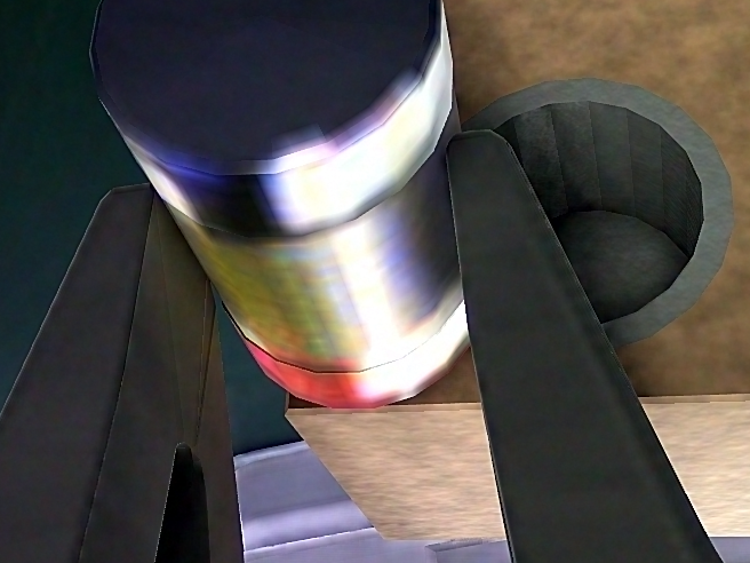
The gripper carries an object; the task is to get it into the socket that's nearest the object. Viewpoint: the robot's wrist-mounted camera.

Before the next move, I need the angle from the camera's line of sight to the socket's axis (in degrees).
29

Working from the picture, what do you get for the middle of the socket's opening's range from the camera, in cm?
10.1 cm

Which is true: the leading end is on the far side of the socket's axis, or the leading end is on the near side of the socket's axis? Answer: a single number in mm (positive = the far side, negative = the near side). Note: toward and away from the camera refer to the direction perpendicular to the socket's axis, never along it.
-2

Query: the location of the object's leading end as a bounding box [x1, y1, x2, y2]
[239, 184, 487, 411]

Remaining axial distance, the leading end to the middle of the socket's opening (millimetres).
2 mm

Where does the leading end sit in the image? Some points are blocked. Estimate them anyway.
(362, 293)

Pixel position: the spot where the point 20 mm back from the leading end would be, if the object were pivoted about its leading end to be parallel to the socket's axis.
(289, 155)

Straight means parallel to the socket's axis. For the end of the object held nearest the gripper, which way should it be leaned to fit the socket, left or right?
left

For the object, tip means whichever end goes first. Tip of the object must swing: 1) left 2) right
2

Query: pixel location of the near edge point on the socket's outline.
(615, 321)

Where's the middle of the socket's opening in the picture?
(571, 209)

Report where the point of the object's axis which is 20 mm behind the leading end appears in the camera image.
(311, 153)

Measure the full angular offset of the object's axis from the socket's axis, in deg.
4
